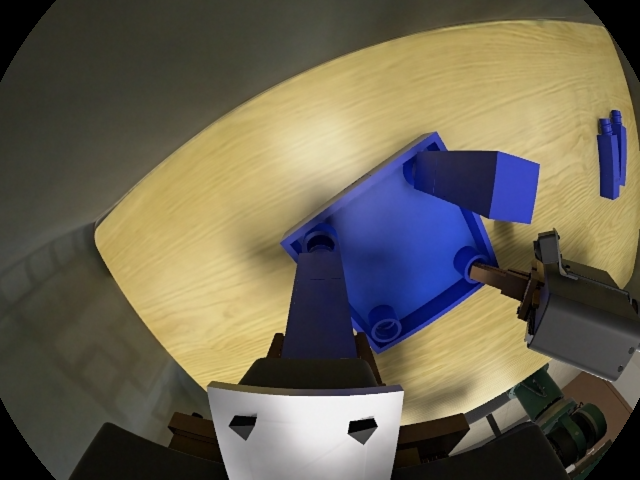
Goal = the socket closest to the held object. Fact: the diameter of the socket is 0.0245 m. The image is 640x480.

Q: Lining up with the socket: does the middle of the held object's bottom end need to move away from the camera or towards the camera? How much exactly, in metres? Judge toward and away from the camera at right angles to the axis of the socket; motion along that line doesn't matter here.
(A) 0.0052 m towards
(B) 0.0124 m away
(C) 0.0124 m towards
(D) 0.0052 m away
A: A
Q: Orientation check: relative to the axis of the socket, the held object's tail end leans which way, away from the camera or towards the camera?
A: away
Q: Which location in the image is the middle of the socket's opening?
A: (320, 248)
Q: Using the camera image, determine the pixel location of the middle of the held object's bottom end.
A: (320, 255)
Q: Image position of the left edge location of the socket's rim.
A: (305, 248)
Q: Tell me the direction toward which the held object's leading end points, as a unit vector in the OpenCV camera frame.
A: [0.00, -0.38, 0.92]
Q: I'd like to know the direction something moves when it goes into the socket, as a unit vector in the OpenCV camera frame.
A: [0.02, -0.32, 0.95]
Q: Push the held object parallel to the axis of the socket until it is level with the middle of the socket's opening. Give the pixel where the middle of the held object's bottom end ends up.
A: (320, 254)
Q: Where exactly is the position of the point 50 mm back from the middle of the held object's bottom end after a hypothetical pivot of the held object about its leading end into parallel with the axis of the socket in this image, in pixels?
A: (319, 285)
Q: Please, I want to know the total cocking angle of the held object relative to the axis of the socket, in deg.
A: 4°
